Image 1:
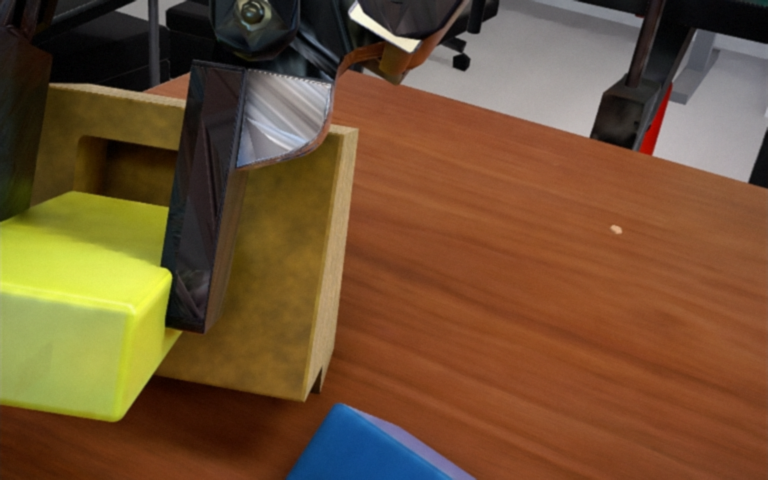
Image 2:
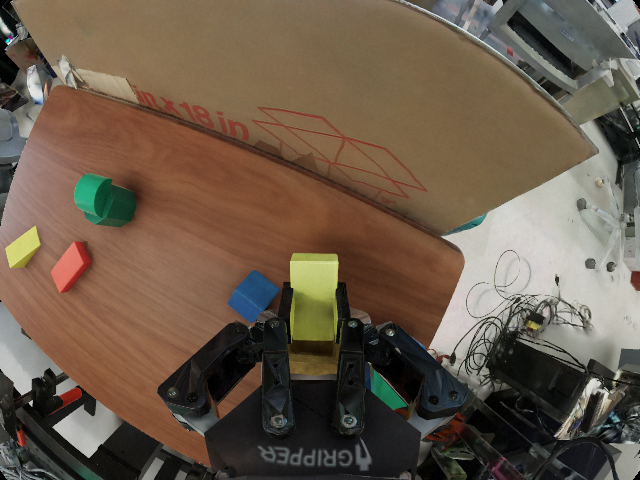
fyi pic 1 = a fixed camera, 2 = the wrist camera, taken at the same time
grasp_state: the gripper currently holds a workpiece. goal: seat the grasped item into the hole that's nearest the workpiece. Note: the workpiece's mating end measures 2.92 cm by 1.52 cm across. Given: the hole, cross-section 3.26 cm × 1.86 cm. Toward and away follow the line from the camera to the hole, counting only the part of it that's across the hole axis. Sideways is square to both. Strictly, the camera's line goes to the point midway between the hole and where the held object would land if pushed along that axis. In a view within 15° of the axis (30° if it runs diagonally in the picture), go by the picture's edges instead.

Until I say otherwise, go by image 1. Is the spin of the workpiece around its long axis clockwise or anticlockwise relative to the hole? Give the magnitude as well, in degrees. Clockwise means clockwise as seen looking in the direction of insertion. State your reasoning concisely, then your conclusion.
Across its leading end, its midline runs from (62, 228) to (219, 254)
Matched to the hole, that would run from (62, 229) to (219, 253)
So it's rolled about 1° clockwise
Answer: clockwise, 1°
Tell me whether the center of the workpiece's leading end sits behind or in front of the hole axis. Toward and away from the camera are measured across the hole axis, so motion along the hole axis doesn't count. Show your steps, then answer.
Image 1: leading end at (141, 241), hole at (155, 196)
Image 2: leading end at (313, 334), hole at (312, 346)
Let g be the gap along the axis, d the offset away from image 1's camera, and s the offset downward in image 1
s ≈ 6.7 mm
In image 1 it looks 5.4 mm out along the axis: 0.36 g + 0.93 d - 0.05 s = 5.4
In image 2 it looks 8.7 mm out along the axis: 0.76 g + 0.39 d + 0.51 s = 8.7
Solving: g = 4.7 mm, d = 4.3 mm
Answer: behind
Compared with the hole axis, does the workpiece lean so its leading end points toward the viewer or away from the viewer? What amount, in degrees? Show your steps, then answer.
If it were straight, the workpiece would be seen about 23° from end-on
It's seen about 19° from end-on
Its tail end leans 23 - 19 = 4° toward the viewer, so its leading end points away from the viewer
Answer: away, 4°
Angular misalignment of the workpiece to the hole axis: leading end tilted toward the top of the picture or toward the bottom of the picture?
up
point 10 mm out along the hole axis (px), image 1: (135, 203)
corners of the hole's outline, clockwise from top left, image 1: (77, 133), (245, 162), (233, 258), (68, 229)
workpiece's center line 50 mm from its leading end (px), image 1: (35, 323)
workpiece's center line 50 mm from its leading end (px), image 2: (314, 271)
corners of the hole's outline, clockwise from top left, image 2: (290, 336), (334, 340), (336, 357), (288, 353)
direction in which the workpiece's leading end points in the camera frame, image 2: [-0.02, 0.96, 0.29]
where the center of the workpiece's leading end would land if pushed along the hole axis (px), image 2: (313, 339)
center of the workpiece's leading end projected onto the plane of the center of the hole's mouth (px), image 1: (150, 237)
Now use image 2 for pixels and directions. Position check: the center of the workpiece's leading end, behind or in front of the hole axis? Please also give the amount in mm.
behind, 8.0 mm
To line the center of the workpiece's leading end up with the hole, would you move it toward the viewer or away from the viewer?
toward
